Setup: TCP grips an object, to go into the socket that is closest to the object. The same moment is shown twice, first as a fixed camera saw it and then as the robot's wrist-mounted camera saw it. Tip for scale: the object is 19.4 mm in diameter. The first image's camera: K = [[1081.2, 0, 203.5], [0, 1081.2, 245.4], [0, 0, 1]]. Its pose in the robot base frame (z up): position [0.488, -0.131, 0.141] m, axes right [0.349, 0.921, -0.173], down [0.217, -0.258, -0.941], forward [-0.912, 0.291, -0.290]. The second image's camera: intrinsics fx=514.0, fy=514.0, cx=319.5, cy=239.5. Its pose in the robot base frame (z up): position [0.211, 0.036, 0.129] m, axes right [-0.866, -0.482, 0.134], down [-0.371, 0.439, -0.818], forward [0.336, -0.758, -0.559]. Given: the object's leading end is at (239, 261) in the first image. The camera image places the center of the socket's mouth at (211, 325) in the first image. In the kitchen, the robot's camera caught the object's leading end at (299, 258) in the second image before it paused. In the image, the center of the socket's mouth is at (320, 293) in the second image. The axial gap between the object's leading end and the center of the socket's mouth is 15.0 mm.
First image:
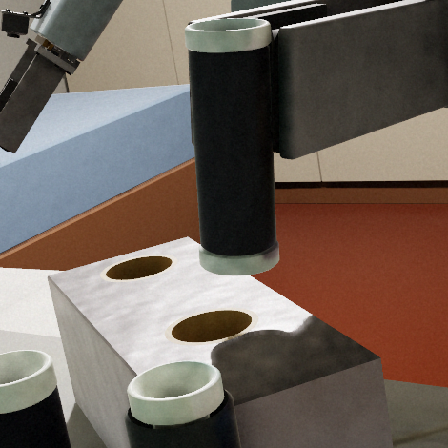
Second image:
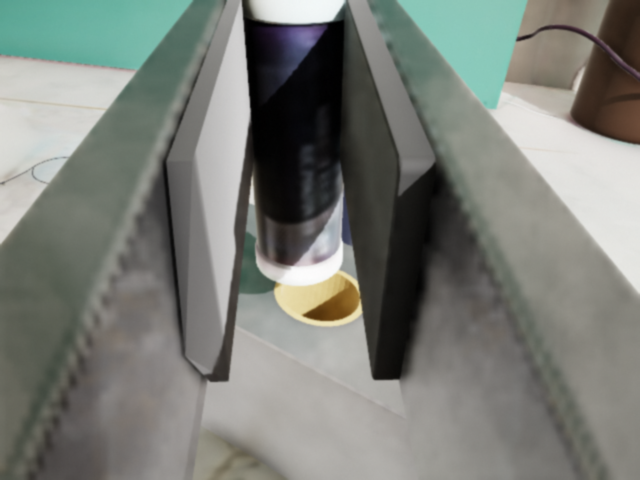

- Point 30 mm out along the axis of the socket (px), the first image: (190, 210)
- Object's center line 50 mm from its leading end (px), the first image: (229, 56)
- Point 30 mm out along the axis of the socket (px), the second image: (338, 190)
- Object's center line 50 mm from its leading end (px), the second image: (296, 26)
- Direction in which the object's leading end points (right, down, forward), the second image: [-0.01, 0.80, 0.59]
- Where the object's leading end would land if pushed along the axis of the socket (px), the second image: (292, 308)
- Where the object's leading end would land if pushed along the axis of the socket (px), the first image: (249, 318)

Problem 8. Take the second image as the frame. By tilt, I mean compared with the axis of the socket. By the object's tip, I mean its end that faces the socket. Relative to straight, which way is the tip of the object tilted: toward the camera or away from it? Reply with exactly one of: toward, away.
away

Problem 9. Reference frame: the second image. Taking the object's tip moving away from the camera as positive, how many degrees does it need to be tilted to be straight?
-3°

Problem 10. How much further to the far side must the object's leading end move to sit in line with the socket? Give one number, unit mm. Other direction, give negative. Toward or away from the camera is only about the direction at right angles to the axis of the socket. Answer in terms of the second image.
+7

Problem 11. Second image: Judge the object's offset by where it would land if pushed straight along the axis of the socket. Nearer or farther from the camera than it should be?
nearer

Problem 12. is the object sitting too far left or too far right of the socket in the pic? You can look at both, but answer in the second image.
too far left

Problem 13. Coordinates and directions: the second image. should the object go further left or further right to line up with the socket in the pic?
further right

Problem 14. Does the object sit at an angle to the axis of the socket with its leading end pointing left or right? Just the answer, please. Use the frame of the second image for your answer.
Right

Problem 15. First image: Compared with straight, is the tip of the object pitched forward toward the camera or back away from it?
The tip is pitched back away from the camera.

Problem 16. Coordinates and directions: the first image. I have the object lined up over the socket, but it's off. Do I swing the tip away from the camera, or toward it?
Toward the camera.
